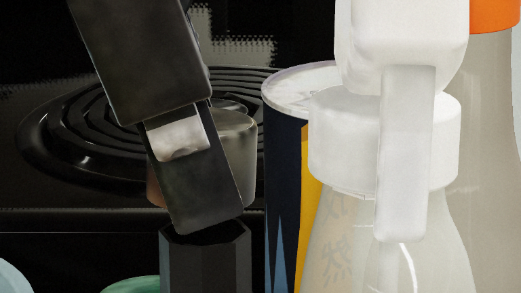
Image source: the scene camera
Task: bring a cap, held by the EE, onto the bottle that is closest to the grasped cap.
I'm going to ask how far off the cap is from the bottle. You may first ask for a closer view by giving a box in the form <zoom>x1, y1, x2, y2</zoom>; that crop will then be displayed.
<zoom>130, 113, 310, 293</zoom>
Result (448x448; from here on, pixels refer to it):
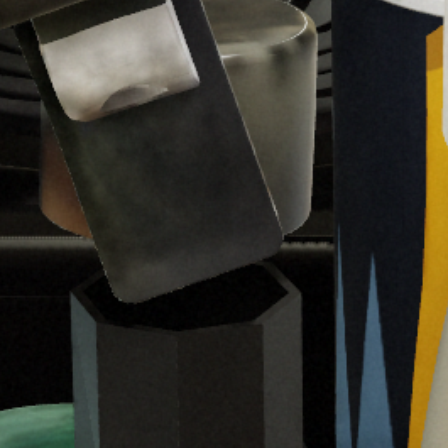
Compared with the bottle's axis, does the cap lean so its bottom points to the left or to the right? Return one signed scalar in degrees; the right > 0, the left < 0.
-4
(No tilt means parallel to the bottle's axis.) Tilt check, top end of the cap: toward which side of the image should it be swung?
Left
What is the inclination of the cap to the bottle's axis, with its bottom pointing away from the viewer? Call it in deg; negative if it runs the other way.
-1
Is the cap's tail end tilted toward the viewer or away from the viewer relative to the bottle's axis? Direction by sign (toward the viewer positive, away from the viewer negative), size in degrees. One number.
-1
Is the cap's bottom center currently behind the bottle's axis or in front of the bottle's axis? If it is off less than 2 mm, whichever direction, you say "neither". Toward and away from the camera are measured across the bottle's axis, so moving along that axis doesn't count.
behind
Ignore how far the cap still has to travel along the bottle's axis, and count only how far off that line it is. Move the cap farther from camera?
No
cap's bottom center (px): [174, 209]
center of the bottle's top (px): [184, 292]
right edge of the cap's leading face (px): [310, 214]
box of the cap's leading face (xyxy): [38, 165, 309, 255]
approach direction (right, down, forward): [0.01, 0.95, 0.32]
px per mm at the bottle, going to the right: 8.1
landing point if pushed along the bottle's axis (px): [175, 268]
